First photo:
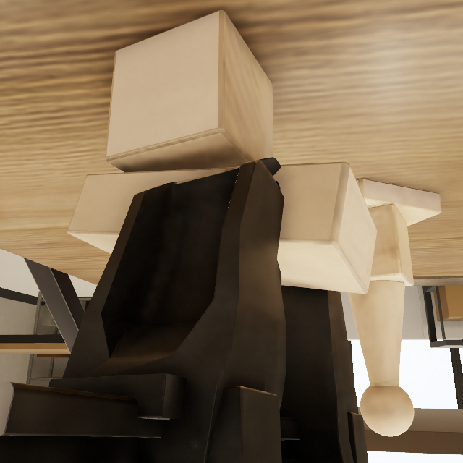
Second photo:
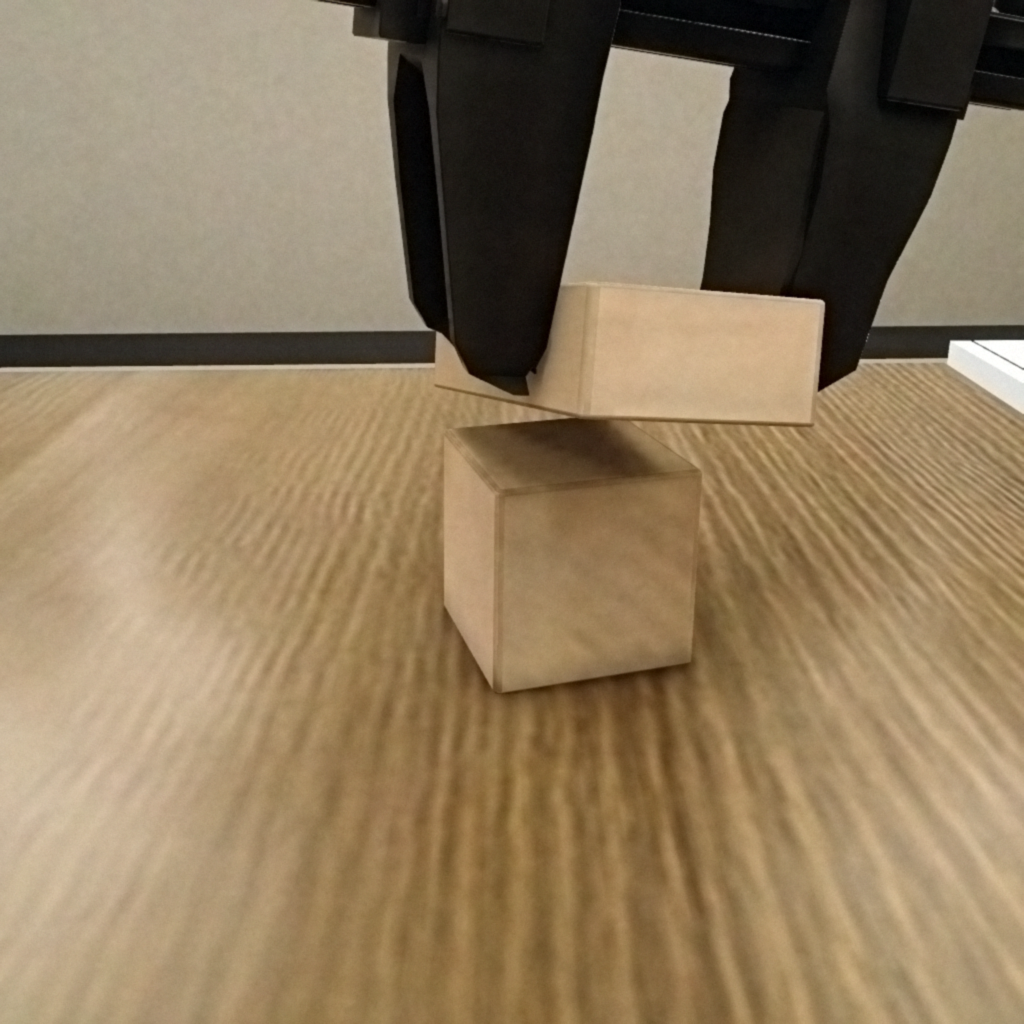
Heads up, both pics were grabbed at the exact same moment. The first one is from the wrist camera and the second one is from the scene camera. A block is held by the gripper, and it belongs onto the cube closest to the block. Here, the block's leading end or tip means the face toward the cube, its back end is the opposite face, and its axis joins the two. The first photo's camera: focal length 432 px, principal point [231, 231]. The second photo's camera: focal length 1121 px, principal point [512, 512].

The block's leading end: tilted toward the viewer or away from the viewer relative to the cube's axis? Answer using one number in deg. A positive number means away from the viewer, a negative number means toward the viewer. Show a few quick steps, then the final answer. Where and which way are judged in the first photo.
If it were straight, the block would be seen about 69° from end-on
It's seen about 68° from end-on
Its back end leans 69 - 68 = 1° toward the viewer, so its leading end points away from the viewer
Answer: 1

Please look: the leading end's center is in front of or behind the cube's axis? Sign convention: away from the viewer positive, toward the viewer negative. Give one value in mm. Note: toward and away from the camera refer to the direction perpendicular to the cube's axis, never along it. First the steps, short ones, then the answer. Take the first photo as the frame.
The first photo: leading end at [226, 200], cube at [193, 173]
The second photo: leading end at [594, 404], cube at [565, 447]
Let g be the gap along the axis, d the offset away from the first photo's camera, and s the offset to the right in the first photo
s ≈ 7.7 mm
In the first photo it looks 5.6 mm out along the axis: 0.91 g + 0.42 d - 0.02 s = 5.6
In the second photo it looks 3.8 mm across the axis (right is positive): -0.98 d - 0.18 s = 3.8
Solving: g = 8.8 mm, d = -5.3 mm
Answer: -5.3

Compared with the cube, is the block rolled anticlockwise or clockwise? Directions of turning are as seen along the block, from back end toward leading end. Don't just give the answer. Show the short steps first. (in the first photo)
Across its leading end, its midline runs from [125, 201] to [367, 200]
Matched to the cube, that would run from [123, 199] to [368, 202]
So it's rolled about 2° anticlockwise
Answer: Anticlockwise

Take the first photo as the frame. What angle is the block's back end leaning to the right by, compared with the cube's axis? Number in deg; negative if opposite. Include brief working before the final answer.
Leading end at [226, 200]
10 mm back along its center line: [216, 243]
If it were straight, that would be at [226, 244]
The difference has a component of 10.3 px to the left
At about 4.7 px/mm, that's 10.3 / 4.7 = 2.2 mm
Its back end leans asin(2.2 / 10) = 13° that way, so its leading end points to the right
Answer: -13

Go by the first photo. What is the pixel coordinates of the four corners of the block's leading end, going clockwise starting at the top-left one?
[84, 173], [348, 160], [381, 230], [158, 223]

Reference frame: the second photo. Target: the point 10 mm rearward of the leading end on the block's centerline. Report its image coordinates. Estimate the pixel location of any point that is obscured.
[599, 328]

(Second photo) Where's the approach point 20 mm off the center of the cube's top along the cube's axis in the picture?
[567, 307]

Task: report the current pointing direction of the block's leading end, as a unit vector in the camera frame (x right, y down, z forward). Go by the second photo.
[-0.06, 0.99, 0.15]

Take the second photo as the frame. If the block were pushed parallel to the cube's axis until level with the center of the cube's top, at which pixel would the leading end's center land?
[593, 466]

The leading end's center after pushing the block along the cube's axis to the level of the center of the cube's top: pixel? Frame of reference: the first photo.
[227, 164]
